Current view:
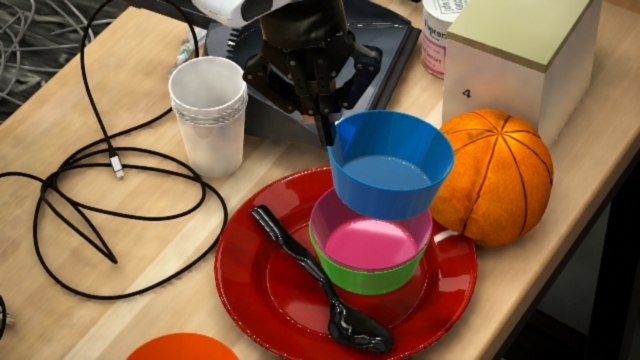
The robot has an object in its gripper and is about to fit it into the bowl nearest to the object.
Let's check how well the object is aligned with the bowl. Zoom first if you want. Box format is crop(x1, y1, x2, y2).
crop(270, 100, 500, 330)
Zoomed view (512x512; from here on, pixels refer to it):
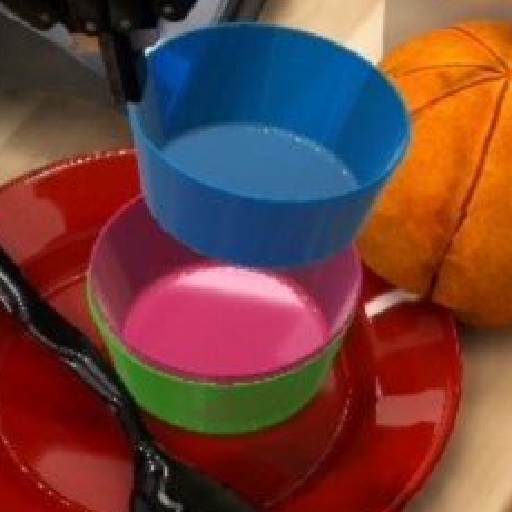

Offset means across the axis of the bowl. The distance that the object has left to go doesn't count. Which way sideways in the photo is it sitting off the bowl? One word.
right

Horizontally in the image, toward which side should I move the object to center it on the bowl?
The left.

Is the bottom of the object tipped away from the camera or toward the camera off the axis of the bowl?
Toward

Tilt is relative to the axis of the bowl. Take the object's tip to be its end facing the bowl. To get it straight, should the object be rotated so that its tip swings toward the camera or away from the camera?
Away from the camera

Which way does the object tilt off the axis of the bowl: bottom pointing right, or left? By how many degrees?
Left, 7°

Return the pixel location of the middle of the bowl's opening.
(226, 272)

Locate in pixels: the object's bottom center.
(253, 197)

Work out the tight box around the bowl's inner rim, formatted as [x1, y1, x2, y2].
[93, 176, 357, 374]

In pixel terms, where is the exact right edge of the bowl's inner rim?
(358, 273)

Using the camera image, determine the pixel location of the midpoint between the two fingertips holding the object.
(132, 90)

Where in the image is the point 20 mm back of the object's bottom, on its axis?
(259, 161)

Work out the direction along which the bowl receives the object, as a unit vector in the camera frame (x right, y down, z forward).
[0.02, 0.68, 0.73]

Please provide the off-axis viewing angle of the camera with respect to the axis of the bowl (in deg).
41°

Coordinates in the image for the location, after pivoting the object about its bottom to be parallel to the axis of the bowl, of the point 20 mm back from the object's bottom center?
(253, 165)

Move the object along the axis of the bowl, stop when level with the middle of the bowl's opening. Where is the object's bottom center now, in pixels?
(252, 275)
